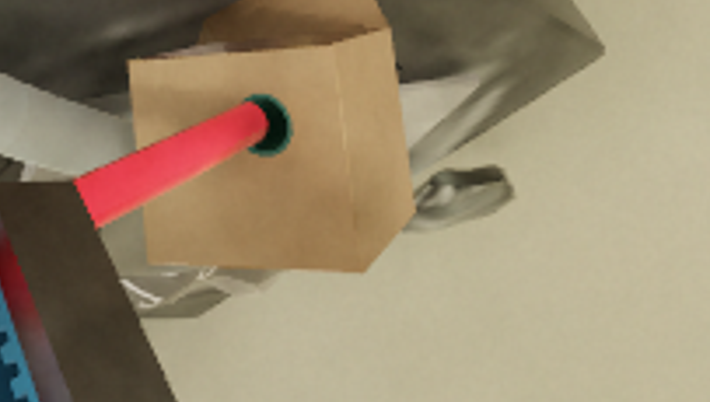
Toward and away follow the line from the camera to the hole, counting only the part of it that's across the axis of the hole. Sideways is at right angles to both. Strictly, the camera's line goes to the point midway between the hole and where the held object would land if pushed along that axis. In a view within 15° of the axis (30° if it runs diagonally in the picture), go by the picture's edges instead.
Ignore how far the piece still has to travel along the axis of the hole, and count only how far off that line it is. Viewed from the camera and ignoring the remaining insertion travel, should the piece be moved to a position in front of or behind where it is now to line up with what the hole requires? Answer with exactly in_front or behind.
in_front
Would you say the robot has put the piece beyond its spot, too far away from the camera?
Yes
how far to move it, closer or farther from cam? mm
closer, 2.2 mm
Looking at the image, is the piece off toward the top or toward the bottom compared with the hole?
It's off toward the top of the image.
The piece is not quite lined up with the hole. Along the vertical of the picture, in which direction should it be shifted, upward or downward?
Downward
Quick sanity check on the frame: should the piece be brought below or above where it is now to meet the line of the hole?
Below
